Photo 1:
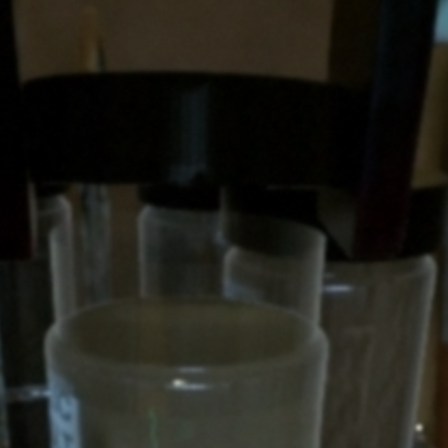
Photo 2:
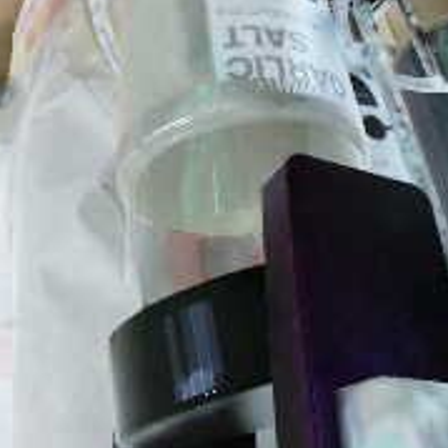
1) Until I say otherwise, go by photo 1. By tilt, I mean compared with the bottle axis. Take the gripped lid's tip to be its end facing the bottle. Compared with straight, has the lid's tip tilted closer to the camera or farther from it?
Closer to the camera.
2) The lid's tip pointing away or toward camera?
toward
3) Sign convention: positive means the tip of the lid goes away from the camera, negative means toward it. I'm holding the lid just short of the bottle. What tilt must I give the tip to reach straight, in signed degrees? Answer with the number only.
7.9
